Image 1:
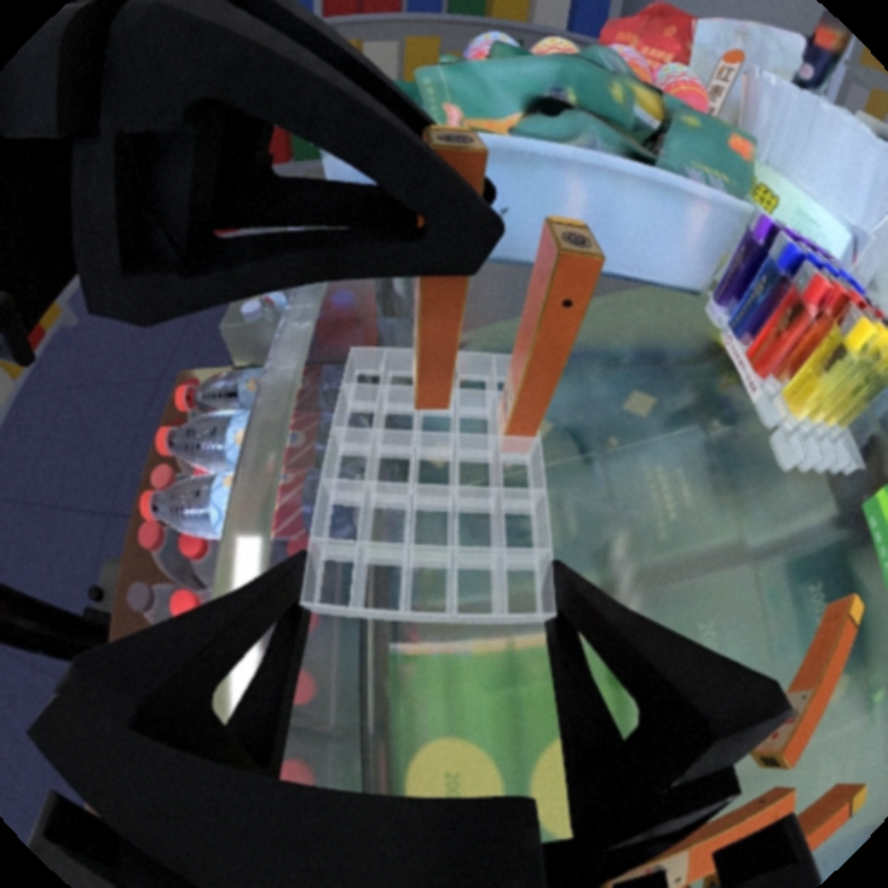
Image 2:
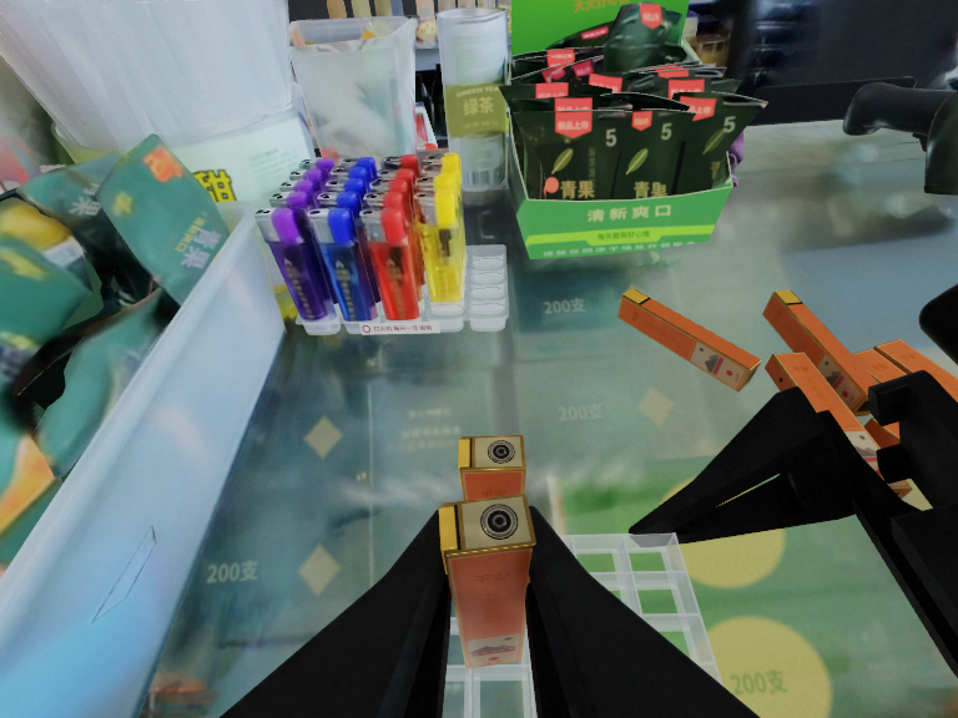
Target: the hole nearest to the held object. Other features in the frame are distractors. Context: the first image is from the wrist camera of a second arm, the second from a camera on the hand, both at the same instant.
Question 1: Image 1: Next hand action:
Twist the held object 7° clockwise, as seen from its rear end. Shift the held object 0.28 cm to the right and 0.25 cm nearer to the camera. Then push it straight in.
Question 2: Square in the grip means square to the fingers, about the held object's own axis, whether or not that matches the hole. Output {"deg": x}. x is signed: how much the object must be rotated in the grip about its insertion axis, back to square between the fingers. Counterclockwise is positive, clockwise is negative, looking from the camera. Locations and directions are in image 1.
{"deg": -7}
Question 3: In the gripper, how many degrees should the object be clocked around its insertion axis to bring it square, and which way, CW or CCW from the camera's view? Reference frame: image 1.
7° CW
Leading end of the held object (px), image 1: (430, 389)
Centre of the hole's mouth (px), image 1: (437, 409)
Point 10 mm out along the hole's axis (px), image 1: (438, 390)
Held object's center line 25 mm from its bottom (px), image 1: (435, 333)
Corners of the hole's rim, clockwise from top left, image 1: (419, 387), (456, 389), (456, 432), (416, 430)
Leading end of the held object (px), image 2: (491, 645)
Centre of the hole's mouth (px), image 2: (499, 641)
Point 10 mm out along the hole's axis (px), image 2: (499, 632)
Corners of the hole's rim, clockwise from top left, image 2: (471, 619), (526, 618), (529, 663), (471, 664)
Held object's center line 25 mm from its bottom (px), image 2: (490, 618)
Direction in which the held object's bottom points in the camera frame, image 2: [0.03, 0.72, 0.69]
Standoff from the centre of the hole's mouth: 0.71 cm
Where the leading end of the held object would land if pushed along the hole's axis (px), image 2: (492, 650)
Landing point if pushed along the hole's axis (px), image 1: (429, 403)
